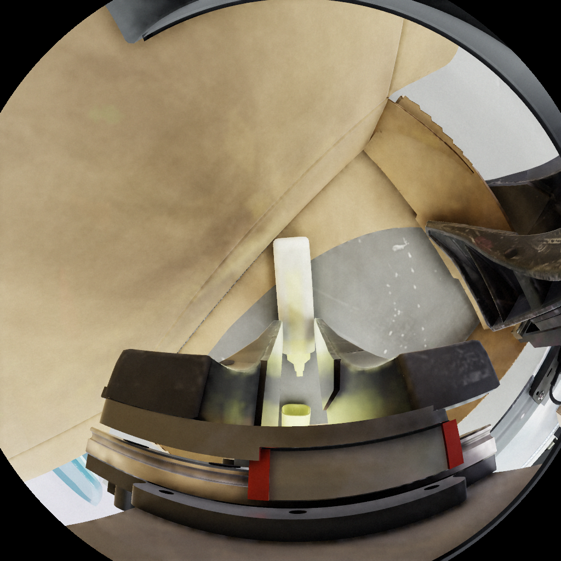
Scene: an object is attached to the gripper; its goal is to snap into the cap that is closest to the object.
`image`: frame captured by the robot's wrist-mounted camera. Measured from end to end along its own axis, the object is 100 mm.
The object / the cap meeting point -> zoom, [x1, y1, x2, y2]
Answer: [250, 320, 350, 420]
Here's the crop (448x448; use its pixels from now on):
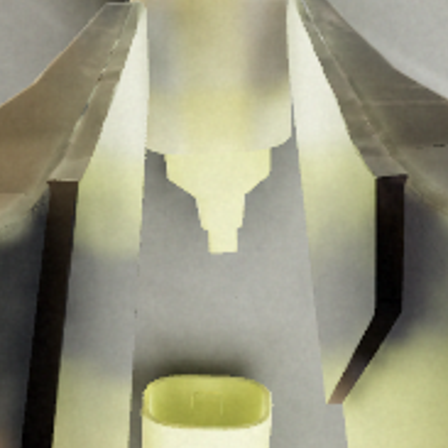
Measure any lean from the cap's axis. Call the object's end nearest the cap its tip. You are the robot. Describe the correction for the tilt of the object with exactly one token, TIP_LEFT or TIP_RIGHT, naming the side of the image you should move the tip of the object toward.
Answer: TIP_LEFT
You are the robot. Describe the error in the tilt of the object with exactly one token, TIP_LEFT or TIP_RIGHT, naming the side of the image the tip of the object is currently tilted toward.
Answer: TIP_RIGHT
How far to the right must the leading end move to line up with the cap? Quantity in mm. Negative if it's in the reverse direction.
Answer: -1.6
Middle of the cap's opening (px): (207, 402)
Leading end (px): (223, 250)
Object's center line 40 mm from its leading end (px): (210, 32)
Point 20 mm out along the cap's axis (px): (211, 319)
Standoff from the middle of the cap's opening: 34.8 mm
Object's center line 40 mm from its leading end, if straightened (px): (231, 30)
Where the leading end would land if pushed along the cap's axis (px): (215, 402)
